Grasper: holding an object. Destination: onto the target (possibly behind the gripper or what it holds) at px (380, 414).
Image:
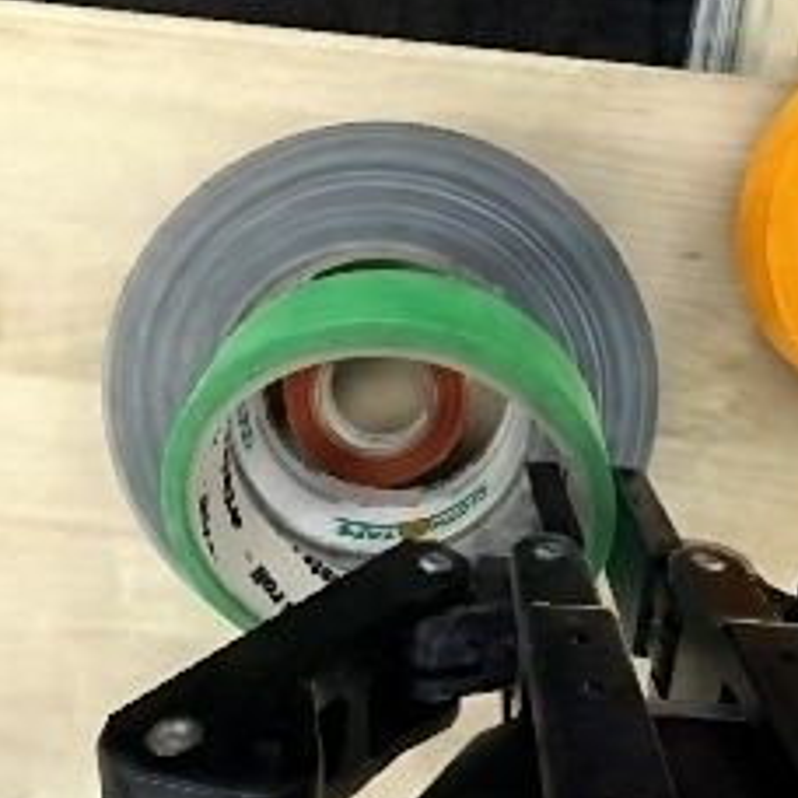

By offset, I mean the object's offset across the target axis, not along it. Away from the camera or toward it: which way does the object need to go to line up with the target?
toward

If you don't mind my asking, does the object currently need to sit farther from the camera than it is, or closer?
closer

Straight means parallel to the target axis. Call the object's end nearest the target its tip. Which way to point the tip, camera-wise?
Away from the camera.

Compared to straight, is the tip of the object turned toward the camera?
Yes

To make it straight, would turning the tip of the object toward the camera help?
No

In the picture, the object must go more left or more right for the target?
More left

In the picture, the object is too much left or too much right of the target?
Too much right

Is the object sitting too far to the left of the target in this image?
No
